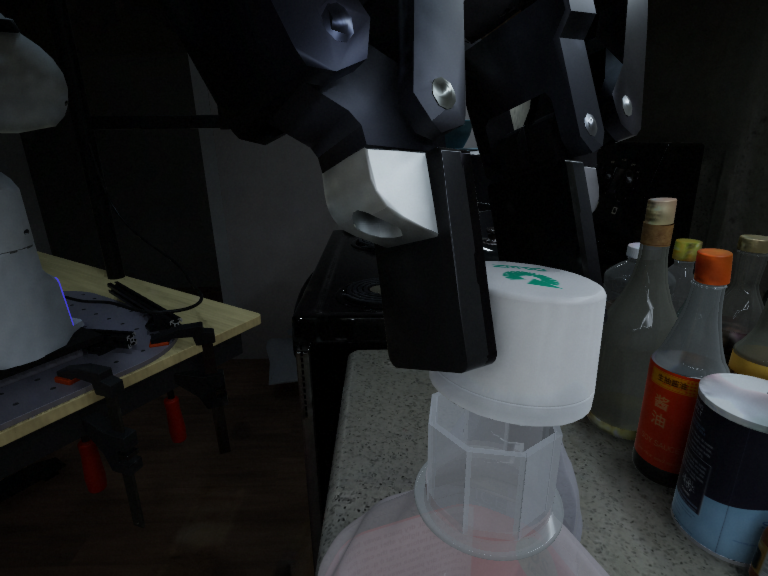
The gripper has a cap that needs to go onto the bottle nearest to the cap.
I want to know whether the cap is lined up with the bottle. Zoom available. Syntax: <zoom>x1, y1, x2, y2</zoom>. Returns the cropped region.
<zoom>430, 250, 700, 520</zoom>
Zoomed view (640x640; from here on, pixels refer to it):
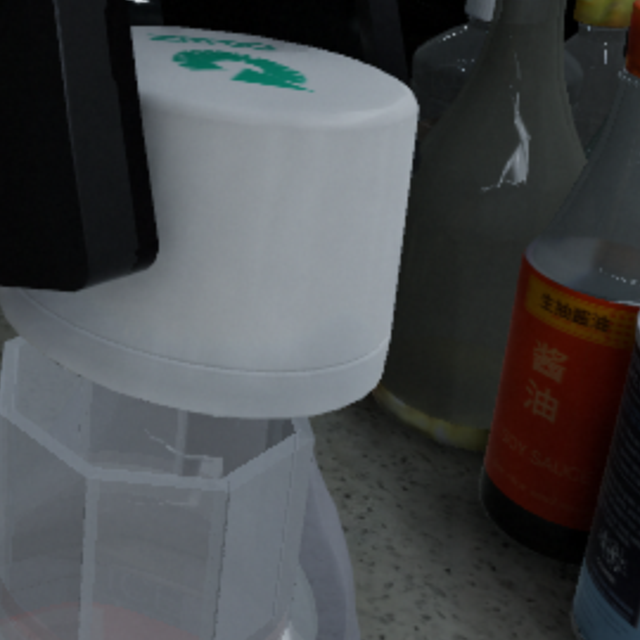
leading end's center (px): (181, 317)
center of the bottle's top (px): (148, 387)
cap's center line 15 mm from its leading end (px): (206, 157)
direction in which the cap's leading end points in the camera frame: [-0.07, 0.96, 0.27]
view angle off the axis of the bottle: 56 degrees
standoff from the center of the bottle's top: 5.6 mm
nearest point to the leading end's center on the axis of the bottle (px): (152, 332)
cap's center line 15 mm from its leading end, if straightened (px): (194, 161)
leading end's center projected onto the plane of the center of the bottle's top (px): (177, 371)

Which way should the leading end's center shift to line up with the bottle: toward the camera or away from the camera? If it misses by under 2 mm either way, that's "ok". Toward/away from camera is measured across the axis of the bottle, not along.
toward

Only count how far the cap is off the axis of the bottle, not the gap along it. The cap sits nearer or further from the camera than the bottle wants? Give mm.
Further, 3.1 mm.

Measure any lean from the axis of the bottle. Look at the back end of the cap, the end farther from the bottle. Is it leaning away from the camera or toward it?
Away

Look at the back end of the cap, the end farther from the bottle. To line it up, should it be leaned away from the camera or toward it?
Toward it

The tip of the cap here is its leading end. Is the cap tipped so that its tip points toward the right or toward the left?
Its tip points toward the left.

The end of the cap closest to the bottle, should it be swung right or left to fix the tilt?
It should be swung right.
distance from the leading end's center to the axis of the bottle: 3.9 mm
